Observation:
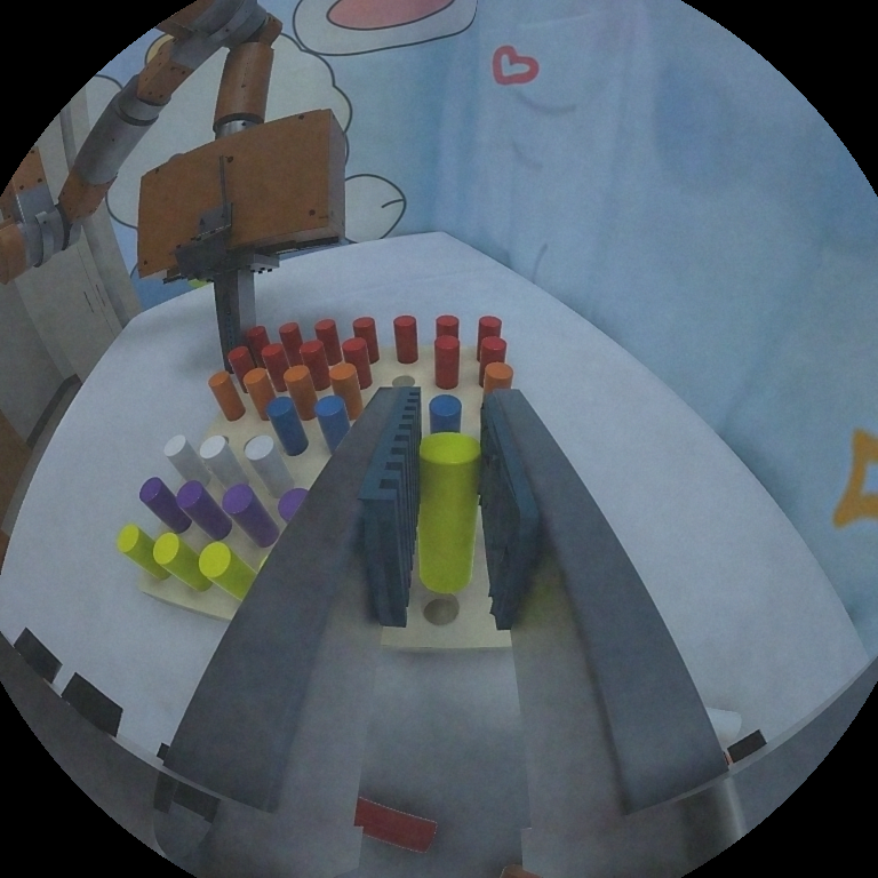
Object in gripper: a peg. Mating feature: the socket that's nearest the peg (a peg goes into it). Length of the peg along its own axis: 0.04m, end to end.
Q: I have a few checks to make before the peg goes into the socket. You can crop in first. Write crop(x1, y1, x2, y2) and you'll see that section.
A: crop(320, 420, 590, 690)
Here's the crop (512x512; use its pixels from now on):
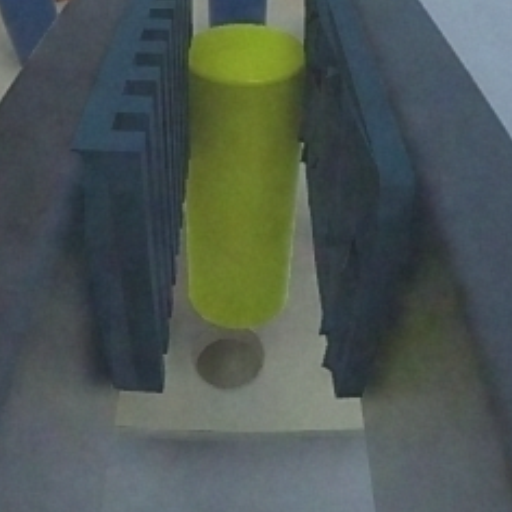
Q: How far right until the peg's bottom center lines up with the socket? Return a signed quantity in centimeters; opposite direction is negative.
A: -0.2
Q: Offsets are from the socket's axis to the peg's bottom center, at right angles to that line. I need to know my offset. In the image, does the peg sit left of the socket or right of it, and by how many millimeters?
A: Right of it, 2 mm
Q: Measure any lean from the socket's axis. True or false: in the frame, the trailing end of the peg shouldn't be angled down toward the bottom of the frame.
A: False
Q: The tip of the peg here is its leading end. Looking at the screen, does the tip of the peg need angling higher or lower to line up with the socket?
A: Higher
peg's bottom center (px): (238, 293)
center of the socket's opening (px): (227, 354)
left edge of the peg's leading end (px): (189, 292)
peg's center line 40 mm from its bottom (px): (244, 51)
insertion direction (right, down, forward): [0.01, 0.68, 0.74]
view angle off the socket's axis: 15 degrees
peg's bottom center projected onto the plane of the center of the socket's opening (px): (237, 354)
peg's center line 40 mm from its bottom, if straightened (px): (241, 148)
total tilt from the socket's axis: 22 degrees
